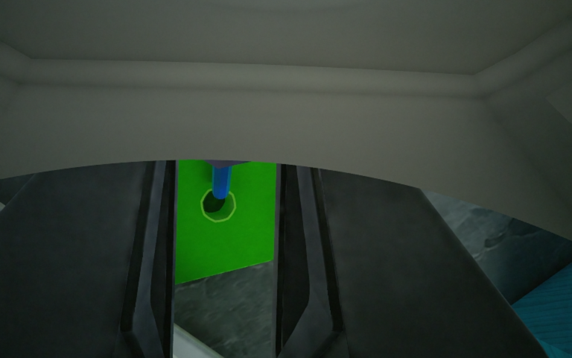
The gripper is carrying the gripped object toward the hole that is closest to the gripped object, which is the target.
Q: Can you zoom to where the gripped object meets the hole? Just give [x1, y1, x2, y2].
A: [160, 130, 280, 250]
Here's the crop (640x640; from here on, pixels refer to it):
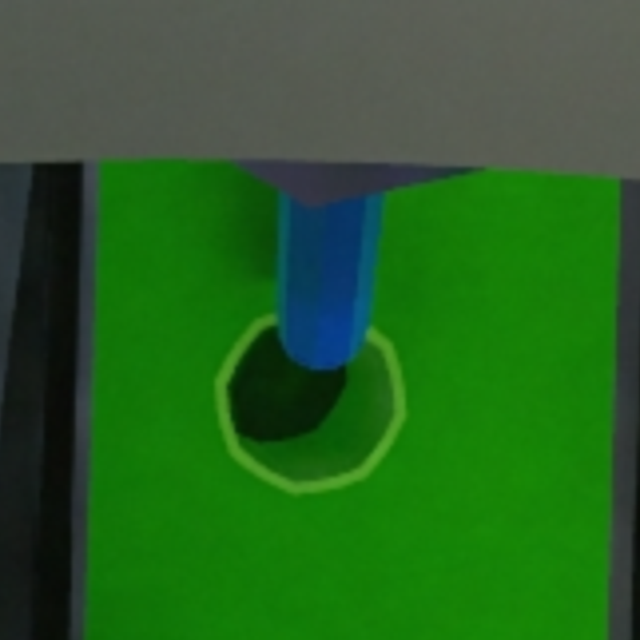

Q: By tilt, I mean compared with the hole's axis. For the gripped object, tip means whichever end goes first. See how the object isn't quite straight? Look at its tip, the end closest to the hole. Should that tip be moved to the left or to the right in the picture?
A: Left

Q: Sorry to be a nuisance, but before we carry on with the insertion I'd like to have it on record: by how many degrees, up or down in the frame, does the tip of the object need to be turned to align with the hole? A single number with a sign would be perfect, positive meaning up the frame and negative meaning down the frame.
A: +22°

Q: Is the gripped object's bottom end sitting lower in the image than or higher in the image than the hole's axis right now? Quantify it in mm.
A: higher, 4 mm

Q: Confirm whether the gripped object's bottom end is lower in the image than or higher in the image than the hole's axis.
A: higher
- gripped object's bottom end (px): [321, 338]
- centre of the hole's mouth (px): [311, 398]
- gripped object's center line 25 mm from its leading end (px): [332, 184]
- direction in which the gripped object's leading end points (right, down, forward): [-0.13, 0.33, 0.94]
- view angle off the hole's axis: 9°

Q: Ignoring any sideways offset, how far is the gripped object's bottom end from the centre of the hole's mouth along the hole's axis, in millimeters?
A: Hard to tell when looking along the axis: about 0 to 7 mm. A side view would help.
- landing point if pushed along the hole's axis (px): [312, 333]
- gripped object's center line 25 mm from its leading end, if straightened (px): [383, 376]
